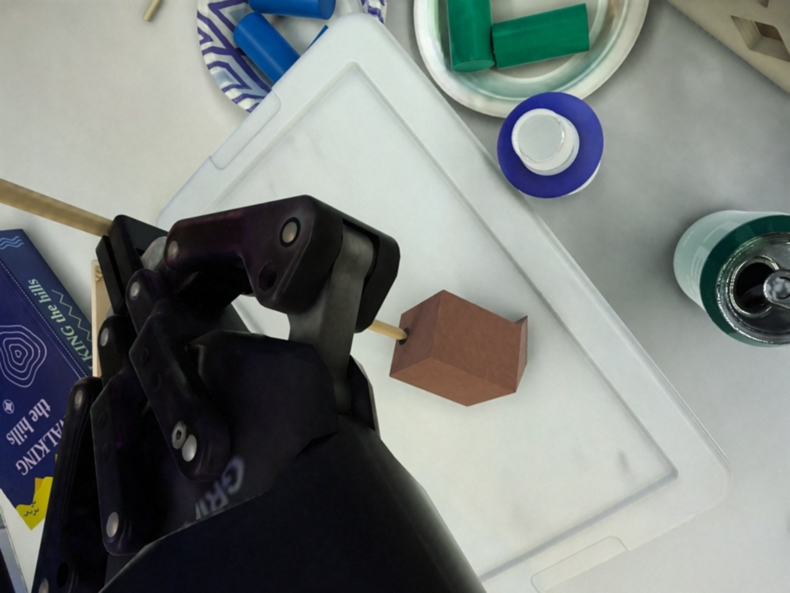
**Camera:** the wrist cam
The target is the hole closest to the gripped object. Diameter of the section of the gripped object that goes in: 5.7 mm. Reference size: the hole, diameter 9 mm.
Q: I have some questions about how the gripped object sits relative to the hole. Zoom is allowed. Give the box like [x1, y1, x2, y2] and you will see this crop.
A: [330, 280, 430, 380]
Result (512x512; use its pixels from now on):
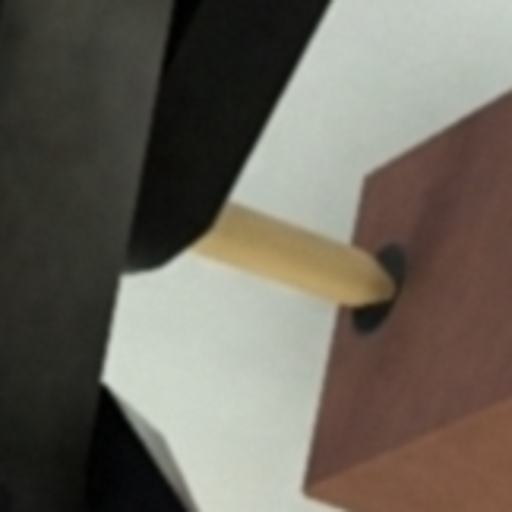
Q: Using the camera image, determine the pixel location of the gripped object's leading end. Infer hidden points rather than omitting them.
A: (387,290)
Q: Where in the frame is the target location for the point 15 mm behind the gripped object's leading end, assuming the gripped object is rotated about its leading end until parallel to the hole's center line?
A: (255,234)
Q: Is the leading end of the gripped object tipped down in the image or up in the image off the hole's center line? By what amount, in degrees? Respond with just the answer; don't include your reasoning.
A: Up, 2°
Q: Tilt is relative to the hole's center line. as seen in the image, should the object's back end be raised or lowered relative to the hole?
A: it should be raised.
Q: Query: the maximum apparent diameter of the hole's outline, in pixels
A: 92 px
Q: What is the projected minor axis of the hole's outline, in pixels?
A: 38 px
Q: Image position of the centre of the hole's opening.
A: (378,289)
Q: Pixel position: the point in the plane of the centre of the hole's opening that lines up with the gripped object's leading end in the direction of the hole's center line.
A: (399,295)
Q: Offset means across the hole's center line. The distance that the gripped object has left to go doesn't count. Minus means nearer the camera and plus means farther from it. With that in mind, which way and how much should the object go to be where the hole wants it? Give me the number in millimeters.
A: +5.0 mm
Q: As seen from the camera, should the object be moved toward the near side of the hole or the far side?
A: far
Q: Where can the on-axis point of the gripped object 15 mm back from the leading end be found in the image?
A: (282,252)
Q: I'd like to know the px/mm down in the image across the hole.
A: 10.2
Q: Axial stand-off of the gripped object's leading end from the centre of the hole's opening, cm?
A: 0.14 cm
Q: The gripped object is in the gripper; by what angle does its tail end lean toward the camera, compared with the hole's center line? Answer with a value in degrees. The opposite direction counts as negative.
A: 21
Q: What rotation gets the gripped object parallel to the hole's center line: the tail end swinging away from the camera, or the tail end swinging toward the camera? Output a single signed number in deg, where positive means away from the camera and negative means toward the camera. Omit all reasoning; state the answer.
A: 21
